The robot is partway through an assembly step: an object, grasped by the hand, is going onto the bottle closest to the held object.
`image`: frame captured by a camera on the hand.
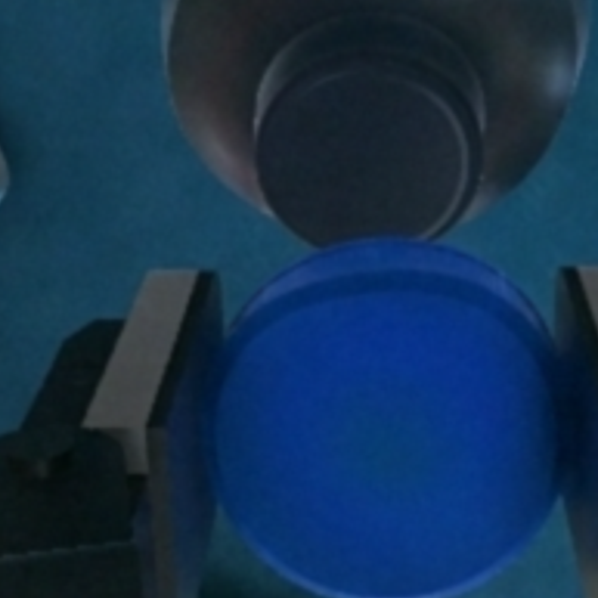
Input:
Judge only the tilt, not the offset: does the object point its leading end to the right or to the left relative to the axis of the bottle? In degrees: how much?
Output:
0°

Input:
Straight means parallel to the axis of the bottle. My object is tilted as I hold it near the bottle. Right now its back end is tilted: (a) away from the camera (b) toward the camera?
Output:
b

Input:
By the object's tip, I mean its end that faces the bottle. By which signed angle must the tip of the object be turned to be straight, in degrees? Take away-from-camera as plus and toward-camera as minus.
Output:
-17°

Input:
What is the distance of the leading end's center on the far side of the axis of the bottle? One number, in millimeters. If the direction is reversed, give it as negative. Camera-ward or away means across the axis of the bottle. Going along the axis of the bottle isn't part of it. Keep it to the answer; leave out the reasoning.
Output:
8

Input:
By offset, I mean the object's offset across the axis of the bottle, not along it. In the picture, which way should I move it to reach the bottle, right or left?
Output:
left
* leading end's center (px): [388, 396]
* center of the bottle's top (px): [369, 166]
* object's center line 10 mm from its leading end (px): [389, 425]
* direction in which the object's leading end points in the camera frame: [-0.02, -0.16, 0.99]
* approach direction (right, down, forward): [-0.01, -0.45, 0.90]
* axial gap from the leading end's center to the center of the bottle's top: 38 mm
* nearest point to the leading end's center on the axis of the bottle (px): [366, 328]
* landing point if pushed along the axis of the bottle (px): [387, 225]
